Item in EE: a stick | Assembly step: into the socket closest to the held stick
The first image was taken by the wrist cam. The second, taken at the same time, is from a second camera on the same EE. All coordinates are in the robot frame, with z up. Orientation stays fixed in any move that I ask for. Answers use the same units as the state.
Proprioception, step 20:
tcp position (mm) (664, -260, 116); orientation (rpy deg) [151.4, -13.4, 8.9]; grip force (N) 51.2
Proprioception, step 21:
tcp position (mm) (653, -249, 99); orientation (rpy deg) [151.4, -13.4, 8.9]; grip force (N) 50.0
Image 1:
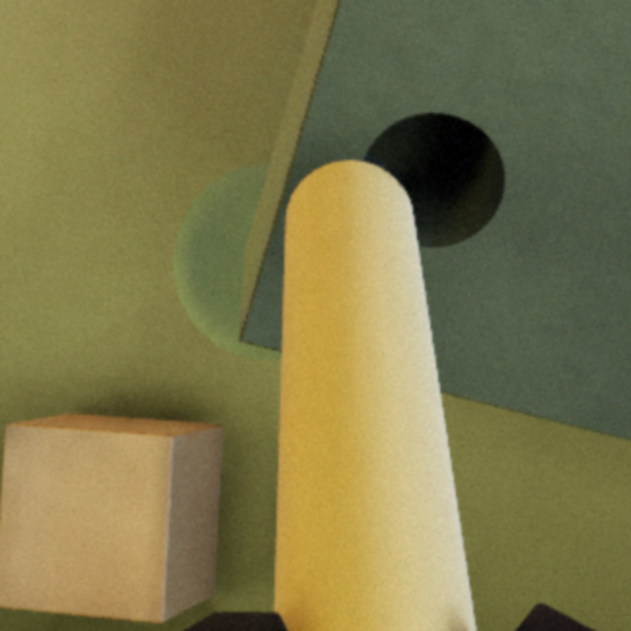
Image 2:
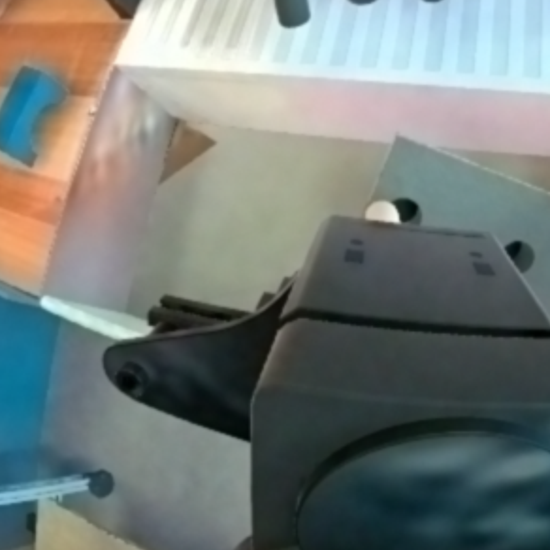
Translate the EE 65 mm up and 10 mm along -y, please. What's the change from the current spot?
(0, -10, 65)
